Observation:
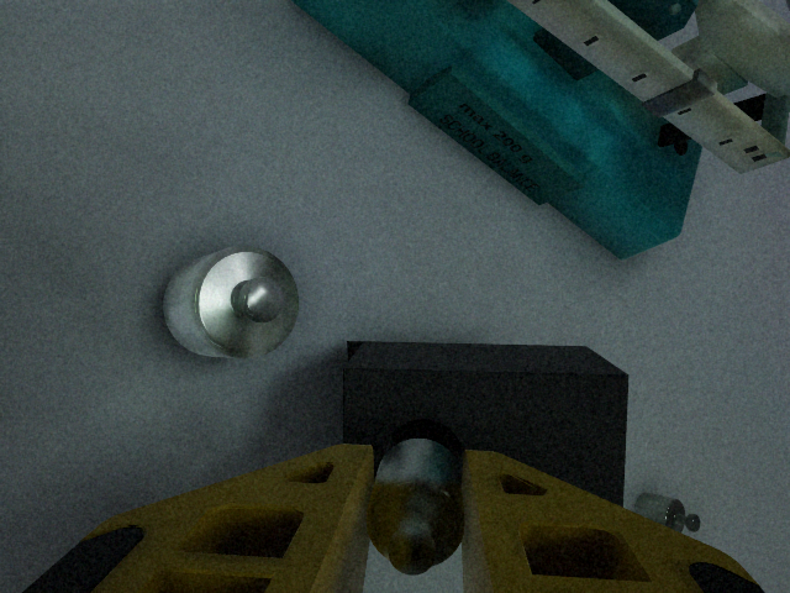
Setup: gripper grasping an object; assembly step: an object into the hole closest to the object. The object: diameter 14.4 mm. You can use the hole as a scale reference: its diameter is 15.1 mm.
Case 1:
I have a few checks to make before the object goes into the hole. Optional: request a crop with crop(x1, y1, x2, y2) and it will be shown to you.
crop(310, 343, 560, 593)
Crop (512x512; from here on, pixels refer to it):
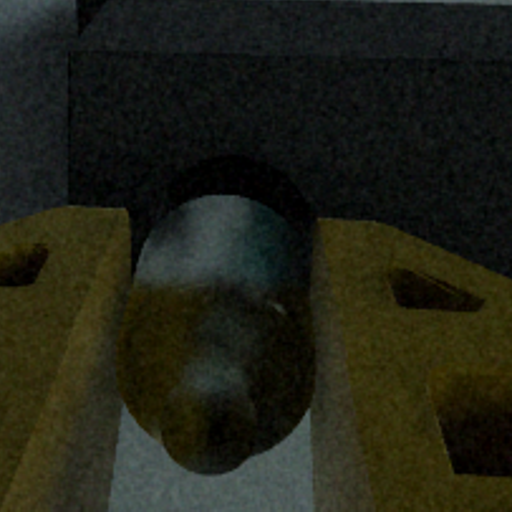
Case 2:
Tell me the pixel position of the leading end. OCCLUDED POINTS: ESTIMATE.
(225, 274)
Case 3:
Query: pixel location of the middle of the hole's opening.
(233, 232)
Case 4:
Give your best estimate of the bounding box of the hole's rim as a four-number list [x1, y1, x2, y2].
[155, 155, 311, 307]
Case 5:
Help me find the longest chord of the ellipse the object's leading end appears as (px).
176 px
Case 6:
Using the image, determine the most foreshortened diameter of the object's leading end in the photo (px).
163 px
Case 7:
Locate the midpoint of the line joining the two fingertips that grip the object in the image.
(220, 270)
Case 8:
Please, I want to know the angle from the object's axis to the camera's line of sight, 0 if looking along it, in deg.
26°
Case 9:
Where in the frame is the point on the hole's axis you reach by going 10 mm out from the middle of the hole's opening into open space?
(230, 270)
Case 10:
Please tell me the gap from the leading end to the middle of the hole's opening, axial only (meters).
0.0176 m
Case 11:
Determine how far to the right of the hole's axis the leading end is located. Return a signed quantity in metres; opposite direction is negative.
-0.0004
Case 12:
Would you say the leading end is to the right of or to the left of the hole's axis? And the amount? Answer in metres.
Left, 0.0004 m
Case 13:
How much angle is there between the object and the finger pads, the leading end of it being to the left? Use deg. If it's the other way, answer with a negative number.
-1
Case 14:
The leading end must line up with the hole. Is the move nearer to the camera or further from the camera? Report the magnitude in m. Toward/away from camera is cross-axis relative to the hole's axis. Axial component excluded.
Further, 0.0026 m
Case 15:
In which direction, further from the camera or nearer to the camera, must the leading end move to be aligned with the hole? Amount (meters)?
Further, 0.0026 m
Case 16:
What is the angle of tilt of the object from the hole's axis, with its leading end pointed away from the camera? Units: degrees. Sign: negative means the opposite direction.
-5
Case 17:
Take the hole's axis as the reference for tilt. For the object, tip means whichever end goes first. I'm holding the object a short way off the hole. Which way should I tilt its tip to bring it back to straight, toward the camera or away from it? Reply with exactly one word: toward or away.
away
